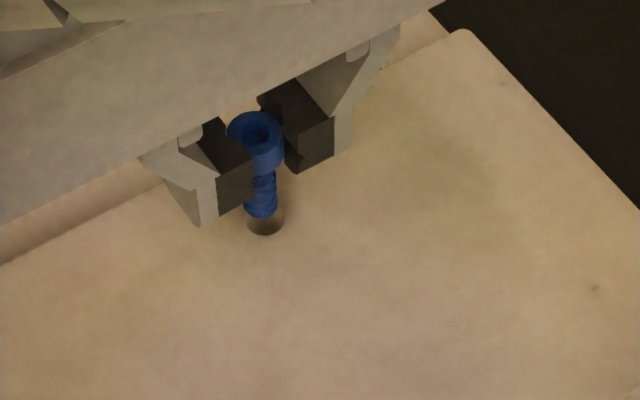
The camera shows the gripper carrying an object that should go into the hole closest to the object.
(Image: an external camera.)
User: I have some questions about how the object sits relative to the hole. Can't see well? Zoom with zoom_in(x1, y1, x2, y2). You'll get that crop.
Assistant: zoom_in(180, 80, 350, 250)
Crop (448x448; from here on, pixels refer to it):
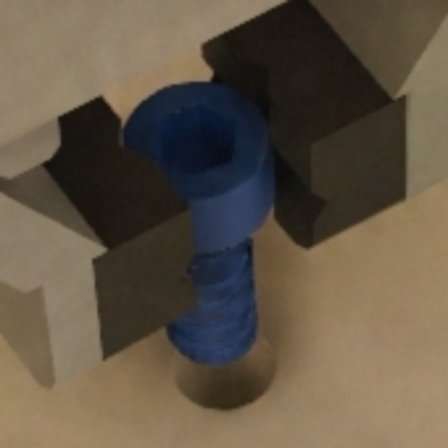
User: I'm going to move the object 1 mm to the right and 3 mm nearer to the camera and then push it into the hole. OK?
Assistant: Yes. It's already straight, so go ahead.
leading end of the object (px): [212, 328]
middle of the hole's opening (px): [223, 365]
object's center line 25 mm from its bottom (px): [194, 161]
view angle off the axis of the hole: 34 degrees
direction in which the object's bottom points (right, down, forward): [0.03, 0.57, 0.82]
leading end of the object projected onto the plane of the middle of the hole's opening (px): [213, 342]
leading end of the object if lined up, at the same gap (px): [222, 351]
